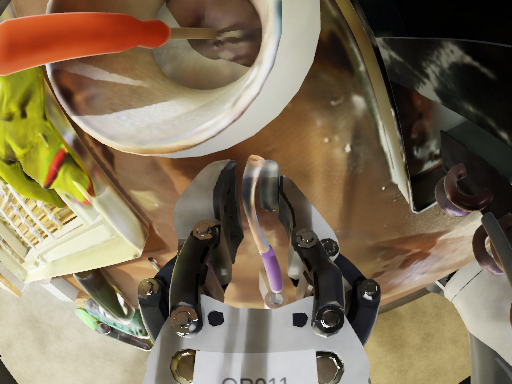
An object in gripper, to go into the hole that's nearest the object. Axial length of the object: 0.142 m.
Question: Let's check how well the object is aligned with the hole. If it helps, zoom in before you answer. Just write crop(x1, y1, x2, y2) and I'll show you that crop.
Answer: crop(240, 240, 340, 340)
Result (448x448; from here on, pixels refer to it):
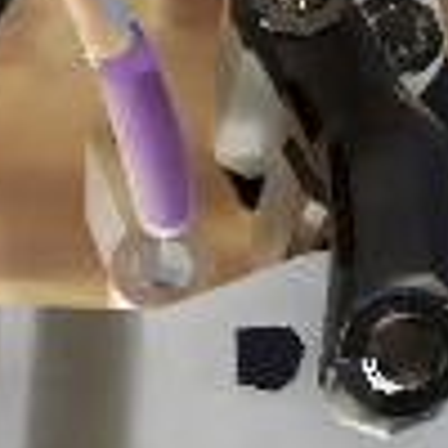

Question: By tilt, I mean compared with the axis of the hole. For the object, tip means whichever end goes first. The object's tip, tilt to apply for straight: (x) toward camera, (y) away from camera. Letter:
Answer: x

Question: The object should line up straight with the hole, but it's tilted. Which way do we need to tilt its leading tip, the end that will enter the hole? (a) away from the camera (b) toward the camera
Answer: b

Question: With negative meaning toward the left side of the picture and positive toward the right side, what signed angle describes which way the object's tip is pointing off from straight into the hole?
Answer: +7.9°

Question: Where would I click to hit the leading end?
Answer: [164, 212]

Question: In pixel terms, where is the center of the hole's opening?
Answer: [162, 266]

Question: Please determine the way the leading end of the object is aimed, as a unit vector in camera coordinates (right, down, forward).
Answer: [0.16, 0.77, 0.61]

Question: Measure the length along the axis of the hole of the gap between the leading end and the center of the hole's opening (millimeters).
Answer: 21.5 mm

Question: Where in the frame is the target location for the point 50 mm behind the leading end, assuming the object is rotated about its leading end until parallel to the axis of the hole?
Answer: [180, 77]

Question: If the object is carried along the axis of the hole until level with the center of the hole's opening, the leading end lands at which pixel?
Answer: [159, 256]
